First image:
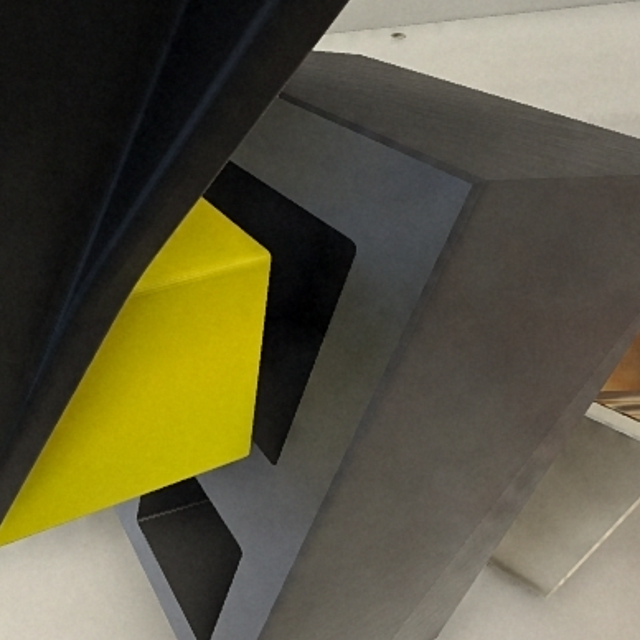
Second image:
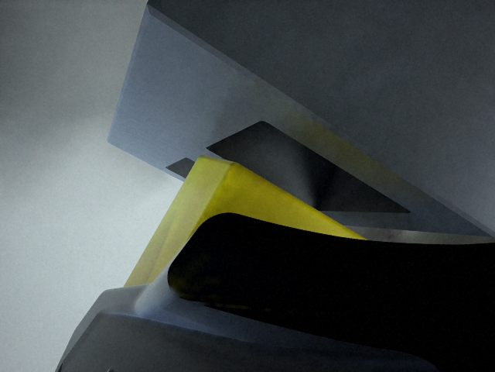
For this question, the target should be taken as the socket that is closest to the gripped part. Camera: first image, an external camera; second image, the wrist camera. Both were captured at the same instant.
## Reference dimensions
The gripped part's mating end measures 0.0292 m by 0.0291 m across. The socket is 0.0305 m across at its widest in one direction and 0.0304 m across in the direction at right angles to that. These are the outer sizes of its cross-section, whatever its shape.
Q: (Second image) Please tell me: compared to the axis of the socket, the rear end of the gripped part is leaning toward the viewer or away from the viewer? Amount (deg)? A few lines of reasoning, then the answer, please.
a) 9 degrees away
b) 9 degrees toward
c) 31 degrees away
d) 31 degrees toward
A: Leading end at (279, 194)
10 mm back along its center line: (253, 241)
If it were straight, that would be at (257, 243)
The difference has a component of 0.8 px away from the viewer
At about 0.49 px/mm, that's 0.8 / 0.49 = 1.6 mm
Its rear end leans asin(1.6 / 10) = 9° that way, so its leading end points toward the viewer
=> a
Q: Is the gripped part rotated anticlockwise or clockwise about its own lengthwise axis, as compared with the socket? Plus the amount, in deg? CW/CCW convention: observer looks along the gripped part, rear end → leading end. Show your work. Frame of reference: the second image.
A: Across its leading end, its midline runs from (213, 156) to (338, 229)
Matched to the socket, that would run from (213, 156) to (337, 228)
So it's rolled about 0°
=> 0 degrees
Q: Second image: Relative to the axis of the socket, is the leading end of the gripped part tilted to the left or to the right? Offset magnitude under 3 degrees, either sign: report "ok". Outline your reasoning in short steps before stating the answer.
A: Leading end at (279, 194)
10 mm back along its center line: (253, 241)
If it were straight, that would be at (257, 243)
The difference has a component of 5.0 px to the left
At about 5.45 px/mm, that's 5.0 / 5.45 = 0.9 mm
Its rear end leans asin(0.9 / 10) = 5° that way, so its leading end points to the right
=> Right
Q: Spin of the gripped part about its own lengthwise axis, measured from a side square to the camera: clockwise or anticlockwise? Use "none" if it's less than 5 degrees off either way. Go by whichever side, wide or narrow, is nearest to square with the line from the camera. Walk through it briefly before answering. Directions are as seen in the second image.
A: Across its leading end, its midline runs from (213, 156) to (338, 229)
Square to the camera, that would run from (212, 157) to (348, 232)
So it's rolled about 22° clockwise
=> Clockwise
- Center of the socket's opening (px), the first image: (238, 301)
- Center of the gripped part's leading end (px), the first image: (201, 303)
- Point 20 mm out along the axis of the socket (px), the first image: (90, 321)
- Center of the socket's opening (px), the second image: (296, 176)
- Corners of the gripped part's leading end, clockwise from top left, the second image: (199, 153), (234, 160), (382, 247), (307, 215)
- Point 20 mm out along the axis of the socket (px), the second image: (253, 275)
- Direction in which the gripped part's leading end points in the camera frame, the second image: [0.49, -0.87, 0.04]
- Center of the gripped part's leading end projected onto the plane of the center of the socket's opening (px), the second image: (288, 173)
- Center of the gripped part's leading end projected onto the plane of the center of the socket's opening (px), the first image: (231, 299)
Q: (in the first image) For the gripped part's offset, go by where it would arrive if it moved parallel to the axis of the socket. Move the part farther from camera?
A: No
